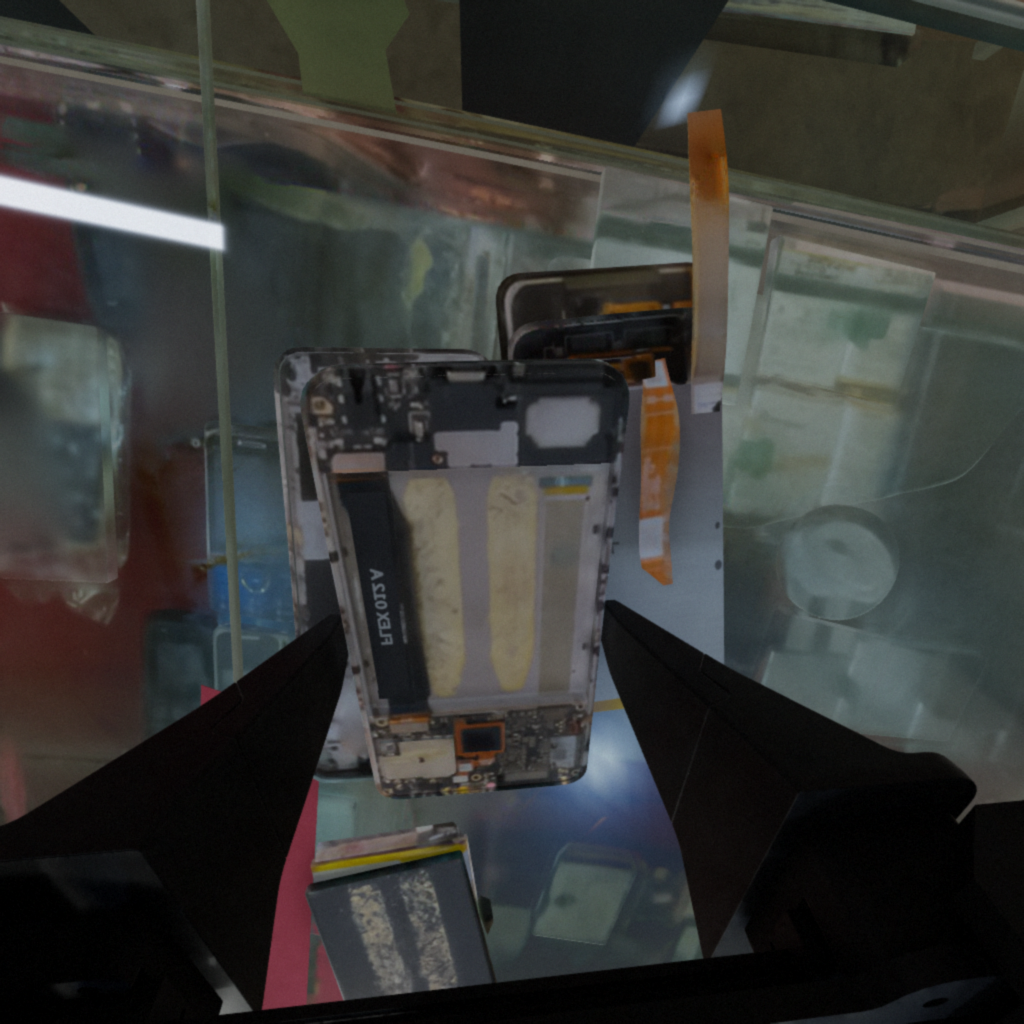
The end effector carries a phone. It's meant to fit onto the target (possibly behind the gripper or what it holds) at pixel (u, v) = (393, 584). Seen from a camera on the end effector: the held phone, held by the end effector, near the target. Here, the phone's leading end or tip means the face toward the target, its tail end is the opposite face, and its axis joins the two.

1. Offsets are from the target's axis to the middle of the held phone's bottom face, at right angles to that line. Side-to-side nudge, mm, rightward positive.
-26.4 mm

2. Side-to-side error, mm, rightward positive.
26.4 mm

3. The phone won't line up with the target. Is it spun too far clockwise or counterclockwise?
It's spun 2° too far counterclockwise.

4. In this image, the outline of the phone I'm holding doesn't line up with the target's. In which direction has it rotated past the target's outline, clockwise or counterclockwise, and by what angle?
Counterclockwise, 2°.

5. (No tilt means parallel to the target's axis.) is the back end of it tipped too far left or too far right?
right

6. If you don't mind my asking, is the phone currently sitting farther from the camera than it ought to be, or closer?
closer

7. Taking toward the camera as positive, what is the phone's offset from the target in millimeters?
7.2 mm

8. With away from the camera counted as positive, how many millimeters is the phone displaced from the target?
-7.2 mm

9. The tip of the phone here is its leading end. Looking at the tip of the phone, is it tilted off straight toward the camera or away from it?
Toward
